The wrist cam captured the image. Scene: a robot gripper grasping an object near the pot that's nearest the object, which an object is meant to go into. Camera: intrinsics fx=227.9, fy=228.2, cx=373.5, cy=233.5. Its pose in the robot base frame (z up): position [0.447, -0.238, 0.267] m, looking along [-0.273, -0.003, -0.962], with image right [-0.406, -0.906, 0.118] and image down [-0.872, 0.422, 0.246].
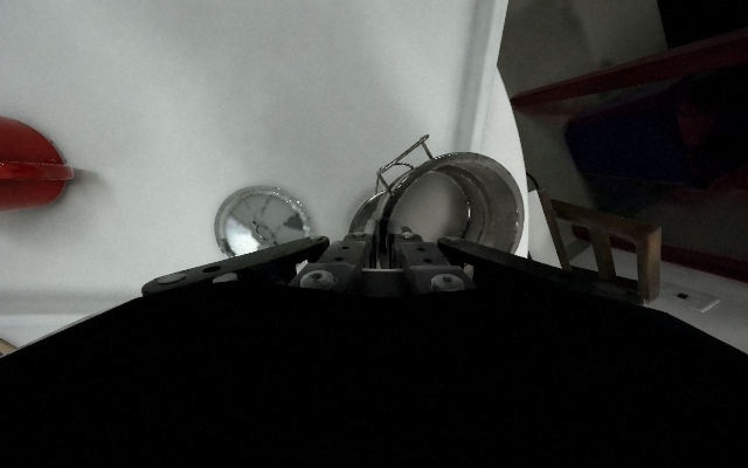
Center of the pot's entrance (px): [403, 243]
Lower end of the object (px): [423, 220]
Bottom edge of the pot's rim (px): [402, 290]
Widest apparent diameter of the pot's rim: 104 px
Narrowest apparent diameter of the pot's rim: 97 px
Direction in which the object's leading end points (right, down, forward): [-0.20, -0.30, 0.93]
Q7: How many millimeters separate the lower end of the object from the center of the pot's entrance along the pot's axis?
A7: Hard to tell from this far: about 0 to 20 mm. A closer look would help.
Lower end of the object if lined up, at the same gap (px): [406, 246]
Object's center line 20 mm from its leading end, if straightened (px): [432, 225]
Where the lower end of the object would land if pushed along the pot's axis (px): [420, 217]
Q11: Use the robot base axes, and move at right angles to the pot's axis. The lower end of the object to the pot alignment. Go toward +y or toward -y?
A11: +y
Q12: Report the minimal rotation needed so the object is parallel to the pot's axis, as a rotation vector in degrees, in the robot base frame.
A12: [-3, 5, 0]
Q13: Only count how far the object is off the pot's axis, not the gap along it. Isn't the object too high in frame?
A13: Yes
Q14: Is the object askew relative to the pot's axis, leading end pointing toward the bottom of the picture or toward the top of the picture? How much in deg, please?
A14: 4 degrees up
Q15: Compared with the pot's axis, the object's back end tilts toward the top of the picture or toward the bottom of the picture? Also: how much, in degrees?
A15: 4 degrees down
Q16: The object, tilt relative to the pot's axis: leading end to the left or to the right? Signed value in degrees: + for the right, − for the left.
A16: -5
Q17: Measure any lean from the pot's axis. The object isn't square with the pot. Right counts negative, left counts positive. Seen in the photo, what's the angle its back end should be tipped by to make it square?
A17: 5°
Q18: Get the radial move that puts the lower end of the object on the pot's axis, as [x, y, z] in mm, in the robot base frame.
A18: [-14.3, 21.1, 0.0]
